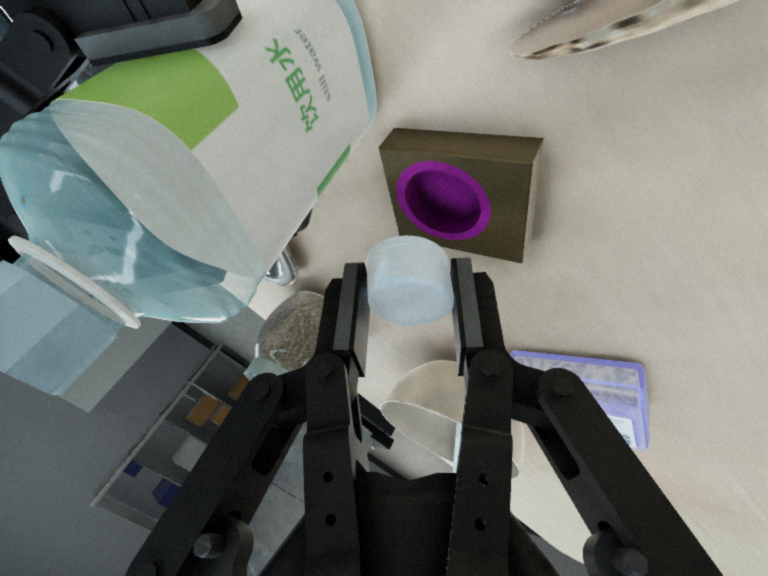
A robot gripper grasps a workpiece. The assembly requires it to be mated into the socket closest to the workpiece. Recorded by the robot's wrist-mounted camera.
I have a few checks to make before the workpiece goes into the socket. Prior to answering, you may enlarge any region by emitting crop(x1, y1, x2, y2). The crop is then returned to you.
crop(340, 90, 570, 320)
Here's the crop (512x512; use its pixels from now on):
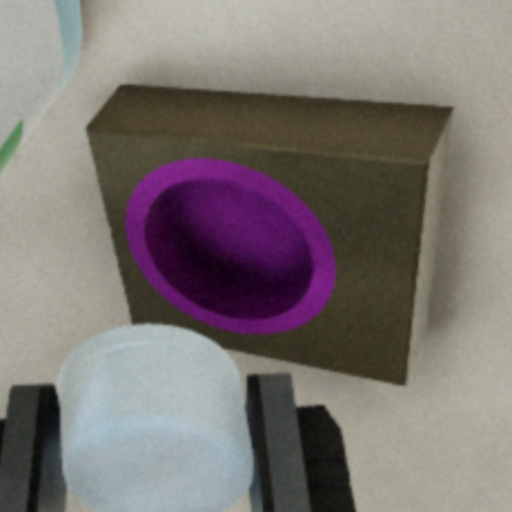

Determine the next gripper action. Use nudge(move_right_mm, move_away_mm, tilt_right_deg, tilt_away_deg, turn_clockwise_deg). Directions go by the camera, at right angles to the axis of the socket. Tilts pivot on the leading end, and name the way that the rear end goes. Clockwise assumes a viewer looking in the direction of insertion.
nudge(-0.2, 0.5, -23, 10, 0)

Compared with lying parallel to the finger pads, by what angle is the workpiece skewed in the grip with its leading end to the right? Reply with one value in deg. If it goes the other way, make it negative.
0.1
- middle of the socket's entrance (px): x=225, y=253
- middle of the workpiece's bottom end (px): x=148, y=386
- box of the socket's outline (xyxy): [144, 179, 313, 319]
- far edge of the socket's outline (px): x=195, y=305
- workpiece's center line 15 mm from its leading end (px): x=148, y=455
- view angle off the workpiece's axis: 50.4°
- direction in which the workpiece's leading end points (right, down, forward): [0.04, -0.81, 0.59]

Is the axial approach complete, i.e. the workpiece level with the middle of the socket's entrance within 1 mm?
no
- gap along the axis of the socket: 37.0 mm
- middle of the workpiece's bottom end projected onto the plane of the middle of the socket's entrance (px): x=227, y=253
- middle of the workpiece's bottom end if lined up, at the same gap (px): x=146, y=386
